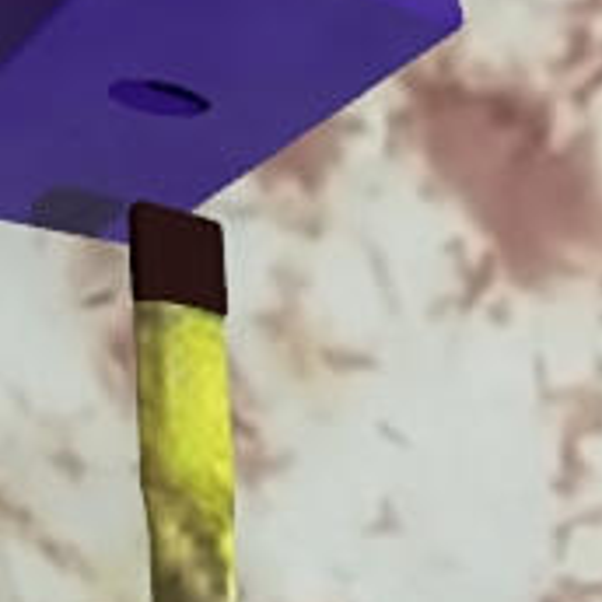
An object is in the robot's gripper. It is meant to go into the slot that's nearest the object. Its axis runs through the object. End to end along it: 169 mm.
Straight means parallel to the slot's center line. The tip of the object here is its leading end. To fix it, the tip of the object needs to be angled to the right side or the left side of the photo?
It needs to be angled to the left side.
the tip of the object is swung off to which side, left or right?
right
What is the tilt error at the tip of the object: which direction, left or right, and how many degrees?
Right, 4°
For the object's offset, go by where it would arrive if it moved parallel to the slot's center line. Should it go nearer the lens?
Yes
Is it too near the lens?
No
